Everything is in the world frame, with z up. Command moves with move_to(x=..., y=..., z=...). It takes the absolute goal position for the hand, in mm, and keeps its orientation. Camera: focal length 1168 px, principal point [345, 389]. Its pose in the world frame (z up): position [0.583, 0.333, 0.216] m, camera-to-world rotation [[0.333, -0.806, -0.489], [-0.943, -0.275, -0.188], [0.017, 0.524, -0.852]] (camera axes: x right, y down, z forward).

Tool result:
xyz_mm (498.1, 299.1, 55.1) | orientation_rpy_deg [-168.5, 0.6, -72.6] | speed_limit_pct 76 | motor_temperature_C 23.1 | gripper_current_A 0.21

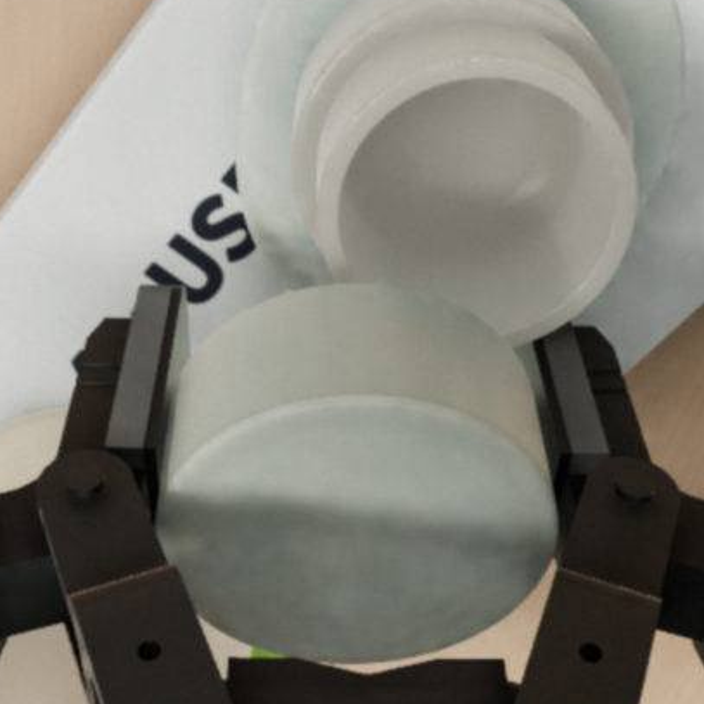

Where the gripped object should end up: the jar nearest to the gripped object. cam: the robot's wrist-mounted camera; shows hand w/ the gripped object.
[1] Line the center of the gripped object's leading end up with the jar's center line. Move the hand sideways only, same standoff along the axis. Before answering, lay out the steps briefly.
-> Now at (498.1, 299.1, 55.1)
Move by (35.0, -5.8, 0.0)
x: 498.1 + 35.0 = 533.1
y: 299.1 - 5.8 = 293.3
z: 55.1 + 0.0 = 55.1
Final answer: move_to(x=533.1, y=293.3, z=55.1)
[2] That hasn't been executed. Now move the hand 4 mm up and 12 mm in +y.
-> move_to(x=498.1, y=311.1, z=59.1)
